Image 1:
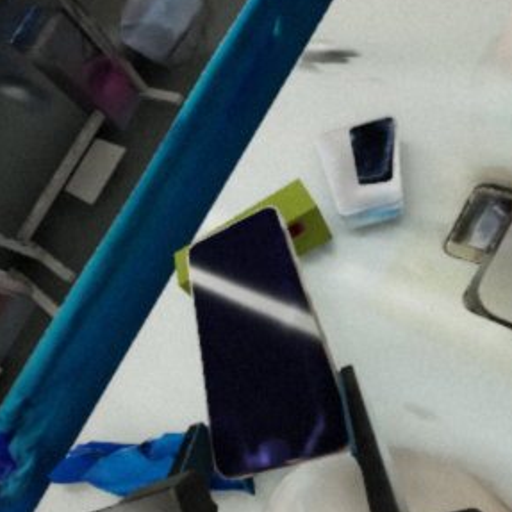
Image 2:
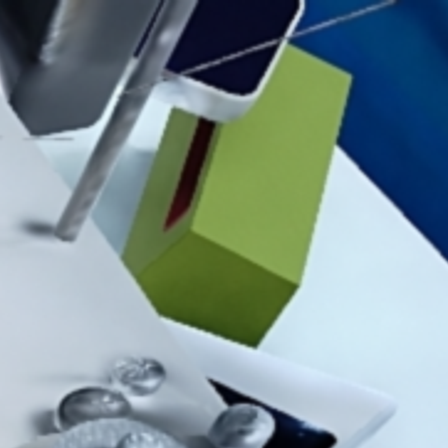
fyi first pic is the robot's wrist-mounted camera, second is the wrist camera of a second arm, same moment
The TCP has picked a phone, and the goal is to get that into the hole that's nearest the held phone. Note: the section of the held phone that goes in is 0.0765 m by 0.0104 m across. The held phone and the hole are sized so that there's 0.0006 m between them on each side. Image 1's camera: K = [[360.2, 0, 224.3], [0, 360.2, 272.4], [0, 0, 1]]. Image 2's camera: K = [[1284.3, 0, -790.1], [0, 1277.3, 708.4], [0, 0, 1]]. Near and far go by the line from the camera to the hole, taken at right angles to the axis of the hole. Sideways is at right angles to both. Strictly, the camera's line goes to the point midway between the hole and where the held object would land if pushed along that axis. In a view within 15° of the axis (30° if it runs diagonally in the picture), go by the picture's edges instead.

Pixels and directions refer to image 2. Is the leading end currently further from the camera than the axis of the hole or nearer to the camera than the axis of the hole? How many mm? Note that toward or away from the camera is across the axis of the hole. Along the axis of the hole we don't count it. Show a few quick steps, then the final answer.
Image 2: leading end at (274, 62), hole at (196, 155)
Image 1: leading end at (230, 228), hole at (257, 251)
Let g be the gap along the axis, d the offset away from image 2's camera, and s the offset downward in image 2
s ≈ -34.8 mm
In image 2 it looks 0.1 mm out along the axis: 0.96 g + 0.27 d + 0.01 s = 0.1
In image 1 it looks -11.6 mm across the axis (right is positive): -0.76 d + 0.65 s = -11.6
Solving: g = 4.5 mm, d = -14.5 mm
Final answer: nearer, 14.5 mm

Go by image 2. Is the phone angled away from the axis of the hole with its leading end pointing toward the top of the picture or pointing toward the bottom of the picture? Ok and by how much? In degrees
up, 5 deg

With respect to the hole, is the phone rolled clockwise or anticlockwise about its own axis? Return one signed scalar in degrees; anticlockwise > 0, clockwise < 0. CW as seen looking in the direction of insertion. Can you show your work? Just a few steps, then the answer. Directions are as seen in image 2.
Across its leading end, its midline runs from (264, 74) to (285, 49)
Matched to the hole, that would run from (264, 74) to (285, 49)
So it's rolled about 0°
Final answer: 0

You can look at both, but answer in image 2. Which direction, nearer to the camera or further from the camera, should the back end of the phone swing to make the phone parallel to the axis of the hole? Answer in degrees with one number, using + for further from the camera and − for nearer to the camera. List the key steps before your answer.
If it were straight, the phone would be seen about 74° from end-on
It's seen about 84° from end-on
Its back end leans 84 - 74 = 10° further from the camera, so its leading end points nearer to the camera
Final answer: -10

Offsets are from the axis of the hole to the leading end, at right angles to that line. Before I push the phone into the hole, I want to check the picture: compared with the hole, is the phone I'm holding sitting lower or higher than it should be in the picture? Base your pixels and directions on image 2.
higher

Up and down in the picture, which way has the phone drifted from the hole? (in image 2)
Up

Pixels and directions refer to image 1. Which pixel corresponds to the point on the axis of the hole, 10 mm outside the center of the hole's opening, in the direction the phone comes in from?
(260, 259)

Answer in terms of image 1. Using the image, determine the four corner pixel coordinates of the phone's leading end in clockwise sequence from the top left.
(189, 243), (268, 203), (274, 211), (196, 250)

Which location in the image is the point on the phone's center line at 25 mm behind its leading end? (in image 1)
(237, 254)

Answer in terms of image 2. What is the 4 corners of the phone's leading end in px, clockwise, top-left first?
(309, 1), (259, 99), (238, 124), (289, 27)

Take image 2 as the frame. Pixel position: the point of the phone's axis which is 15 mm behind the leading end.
(231, 46)

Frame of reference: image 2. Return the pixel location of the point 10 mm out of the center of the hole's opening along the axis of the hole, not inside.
(172, 143)

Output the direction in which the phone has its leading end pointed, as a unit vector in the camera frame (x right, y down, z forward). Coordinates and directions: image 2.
[0.81, 0.52, -0.27]

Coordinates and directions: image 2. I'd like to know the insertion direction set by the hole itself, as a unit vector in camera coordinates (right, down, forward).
[0.86, 0.50, -0.08]

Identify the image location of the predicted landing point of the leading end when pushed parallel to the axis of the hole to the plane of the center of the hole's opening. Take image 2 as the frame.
(286, 67)

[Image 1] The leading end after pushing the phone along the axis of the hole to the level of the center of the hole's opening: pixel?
(229, 224)
